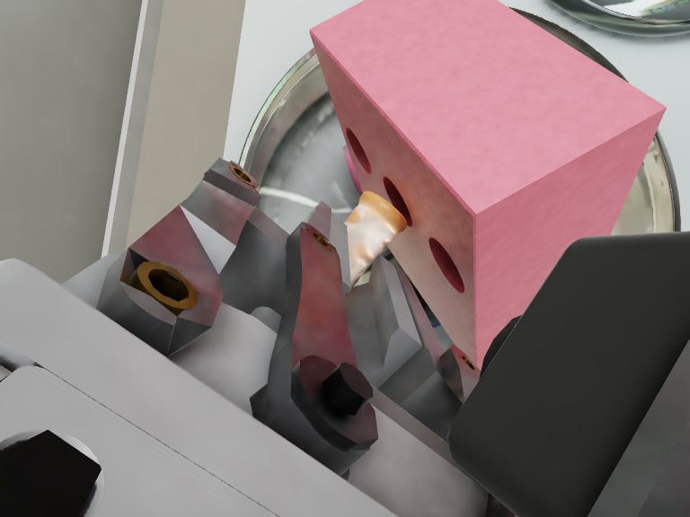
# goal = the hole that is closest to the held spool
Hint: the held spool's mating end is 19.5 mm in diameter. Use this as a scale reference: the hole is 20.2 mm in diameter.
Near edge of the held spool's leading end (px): (392, 204)
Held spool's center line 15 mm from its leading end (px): (359, 240)
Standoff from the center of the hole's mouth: 4.6 mm
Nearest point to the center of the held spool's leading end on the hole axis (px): (386, 208)
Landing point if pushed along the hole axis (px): (397, 202)
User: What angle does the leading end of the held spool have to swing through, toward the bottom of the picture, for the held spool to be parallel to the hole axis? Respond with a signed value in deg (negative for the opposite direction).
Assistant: +21.3
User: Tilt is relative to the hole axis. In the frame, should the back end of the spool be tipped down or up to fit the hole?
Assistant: up
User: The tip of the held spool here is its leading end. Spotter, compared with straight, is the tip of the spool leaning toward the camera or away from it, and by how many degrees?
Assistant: Away from the camera, 3.7°
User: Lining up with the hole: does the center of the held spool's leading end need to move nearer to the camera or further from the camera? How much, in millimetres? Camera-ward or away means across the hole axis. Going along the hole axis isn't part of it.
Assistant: 0.2 mm nearer
